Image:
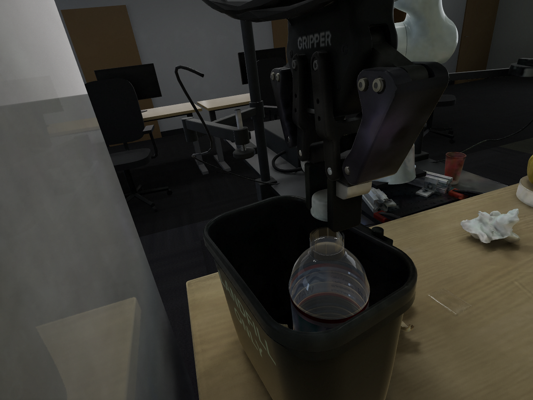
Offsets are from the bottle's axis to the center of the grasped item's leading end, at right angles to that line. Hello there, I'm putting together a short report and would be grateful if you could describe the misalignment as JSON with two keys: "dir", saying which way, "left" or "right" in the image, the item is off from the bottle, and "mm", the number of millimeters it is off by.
{"dir": "right", "mm": 3.7}
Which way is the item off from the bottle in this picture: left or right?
right
